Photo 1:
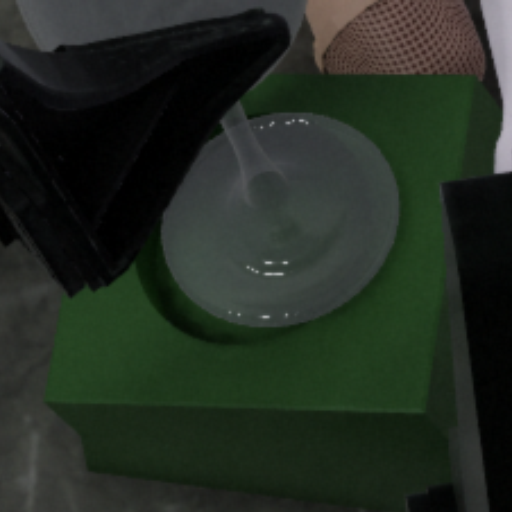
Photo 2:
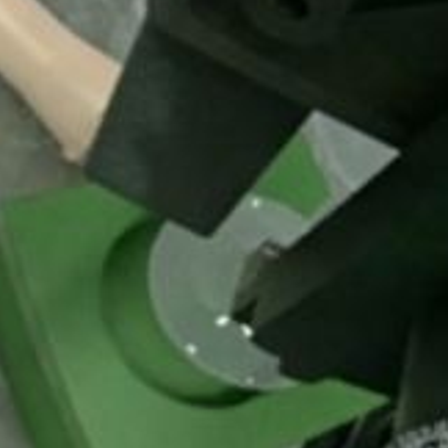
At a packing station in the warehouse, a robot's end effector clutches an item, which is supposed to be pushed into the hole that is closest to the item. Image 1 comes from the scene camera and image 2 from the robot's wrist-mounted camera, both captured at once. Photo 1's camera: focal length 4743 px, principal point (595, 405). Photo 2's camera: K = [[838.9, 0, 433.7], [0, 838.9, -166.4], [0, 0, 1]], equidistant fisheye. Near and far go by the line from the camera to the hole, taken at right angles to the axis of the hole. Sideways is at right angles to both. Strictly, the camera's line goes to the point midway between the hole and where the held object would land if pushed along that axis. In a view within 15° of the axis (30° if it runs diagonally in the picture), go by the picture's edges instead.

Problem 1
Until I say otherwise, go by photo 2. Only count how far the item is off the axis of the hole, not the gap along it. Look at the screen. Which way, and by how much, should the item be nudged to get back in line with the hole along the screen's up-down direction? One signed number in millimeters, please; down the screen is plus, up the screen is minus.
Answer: +5.0 mm
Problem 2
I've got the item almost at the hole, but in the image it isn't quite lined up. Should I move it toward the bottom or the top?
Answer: bottom
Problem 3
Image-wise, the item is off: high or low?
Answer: High
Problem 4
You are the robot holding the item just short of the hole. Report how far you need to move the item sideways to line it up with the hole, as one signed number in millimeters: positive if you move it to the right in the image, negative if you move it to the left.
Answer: -11.6 mm
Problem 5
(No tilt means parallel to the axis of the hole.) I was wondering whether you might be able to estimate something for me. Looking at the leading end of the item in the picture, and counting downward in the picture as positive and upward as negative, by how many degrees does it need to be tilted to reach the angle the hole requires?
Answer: -8°
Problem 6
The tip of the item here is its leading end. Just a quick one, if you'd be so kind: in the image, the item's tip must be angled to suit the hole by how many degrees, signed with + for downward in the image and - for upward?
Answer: -8°
